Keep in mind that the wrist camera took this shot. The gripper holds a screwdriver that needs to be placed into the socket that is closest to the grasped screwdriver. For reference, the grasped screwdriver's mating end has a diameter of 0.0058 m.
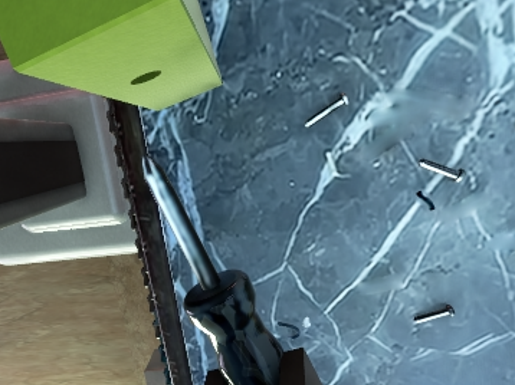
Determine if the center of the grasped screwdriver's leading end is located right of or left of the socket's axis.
Left
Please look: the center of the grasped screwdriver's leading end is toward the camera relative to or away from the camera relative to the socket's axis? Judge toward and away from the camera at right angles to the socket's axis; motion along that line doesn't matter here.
Away
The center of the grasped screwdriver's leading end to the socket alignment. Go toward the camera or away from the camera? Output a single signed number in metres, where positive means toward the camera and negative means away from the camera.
+0.002
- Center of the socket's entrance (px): [146, 77]
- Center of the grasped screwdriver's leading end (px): [144, 154]
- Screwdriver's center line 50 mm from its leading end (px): [227, 313]
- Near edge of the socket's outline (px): [145, 73]
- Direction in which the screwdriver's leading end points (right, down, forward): [-0.45, -0.86, -0.24]
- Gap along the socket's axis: 0.017 m
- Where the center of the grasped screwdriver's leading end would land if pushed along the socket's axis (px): [119, 89]
